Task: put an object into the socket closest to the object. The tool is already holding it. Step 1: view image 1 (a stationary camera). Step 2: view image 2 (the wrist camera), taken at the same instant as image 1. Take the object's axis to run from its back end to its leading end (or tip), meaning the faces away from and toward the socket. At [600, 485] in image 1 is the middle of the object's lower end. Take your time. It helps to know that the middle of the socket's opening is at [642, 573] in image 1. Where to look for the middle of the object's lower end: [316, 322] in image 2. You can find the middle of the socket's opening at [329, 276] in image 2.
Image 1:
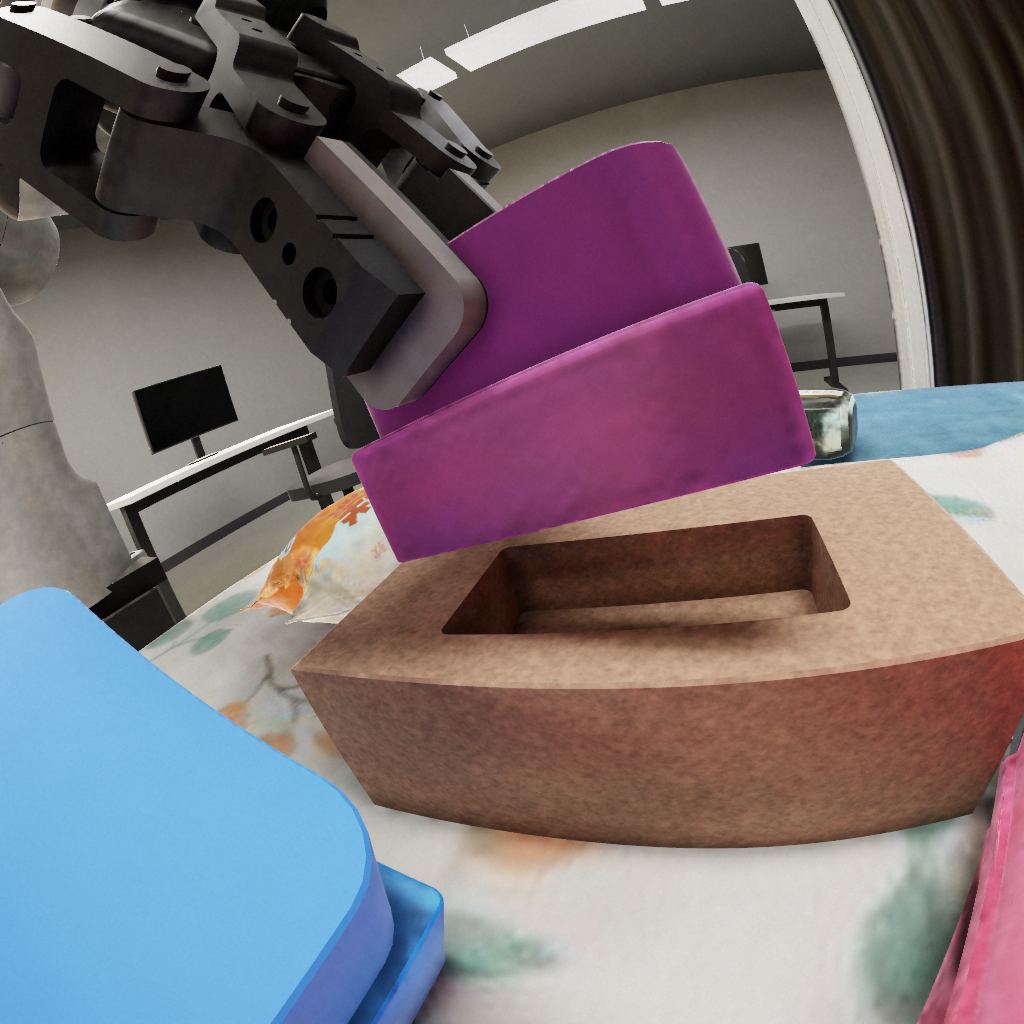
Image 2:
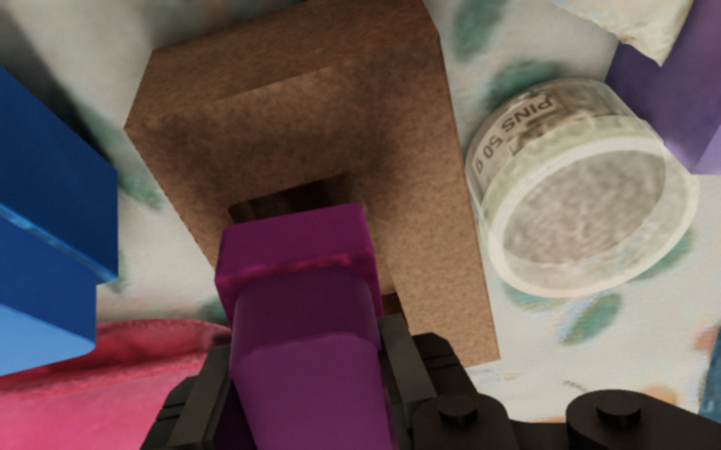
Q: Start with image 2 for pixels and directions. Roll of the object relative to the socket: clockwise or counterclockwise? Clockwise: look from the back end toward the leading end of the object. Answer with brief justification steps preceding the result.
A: Across its leading end, its midline runs from [253, 334] to [379, 310]
Matched to the socket, that would run from [256, 340] to [377, 303]
So it's rolled about 8° clockwise
Final answer: Clockwise
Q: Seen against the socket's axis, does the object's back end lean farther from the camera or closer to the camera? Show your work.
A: Leading end at [316, 322]
30 mm back along its center line: [325, 417]
If it were straight, that would be at [323, 434]
The difference has a component of 13.7 px closer to the camera
At about 2.58 px/mm, that's 13.7 / 2.58 = 5.3 mm
Its back end leans asin(5.3 / 30) = 10° that way, so its leading end points farther from the camera
Final answer: Closer
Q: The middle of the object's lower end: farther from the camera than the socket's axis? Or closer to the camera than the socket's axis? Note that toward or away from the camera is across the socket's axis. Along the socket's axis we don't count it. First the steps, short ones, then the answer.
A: Image 2: leading end at [316, 322], socket at [329, 276]
Image 1: leading end at [600, 485], socket at [642, 573]
Let g be the gap along the axis, d the offset away from image 2's camera, and s the offset to the right in image 2
s ≈ -4.1 mm
In image 2 it looks 11.0 mm out along the axis: 0.72 g + 0.69 d + 0.01 s = 11.0
In image 1 it looks 14.1 mm out along the axis: 0.88 g - 0.21 d + 0.44 s = 14.1
Solving: g = 17.5 mm, d = -2.3 mm
Final answer: Closer
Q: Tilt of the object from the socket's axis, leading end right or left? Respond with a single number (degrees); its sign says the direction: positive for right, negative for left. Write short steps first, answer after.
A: Leading end at [316, 322]
30 mm back along its center line: [325, 417]
If it were straight, that would be at [323, 434]
The difference has a component of 2.7 px right
At about 4.89 px/mm, that's 2.7 / 4.89 = 0.6 mm
Its back end leans asin(0.6 / 30) = 1° that way, so its leading end points left
Final answer: -1
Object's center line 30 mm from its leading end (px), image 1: [524, 298]
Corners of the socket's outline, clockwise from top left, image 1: [503, 547], [809, 513], [853, 608], [437, 634]
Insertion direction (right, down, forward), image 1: [0.26, 0.91, 0.32]
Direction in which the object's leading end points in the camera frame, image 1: [0.38, 0.90, 0.19]
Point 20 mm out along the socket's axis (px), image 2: [334, 334]
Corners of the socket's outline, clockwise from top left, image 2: [225, 206], [354, 169], [410, 330], [310, 356]
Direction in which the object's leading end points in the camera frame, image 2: [-0.12, -0.51, 0.85]
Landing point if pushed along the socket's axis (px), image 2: [313, 271]
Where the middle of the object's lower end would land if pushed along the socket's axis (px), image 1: [620, 585]
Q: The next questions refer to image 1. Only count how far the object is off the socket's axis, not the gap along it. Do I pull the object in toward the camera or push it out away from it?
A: Push it out away from the camera, 2.6 mm.
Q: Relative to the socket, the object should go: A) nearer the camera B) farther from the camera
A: B
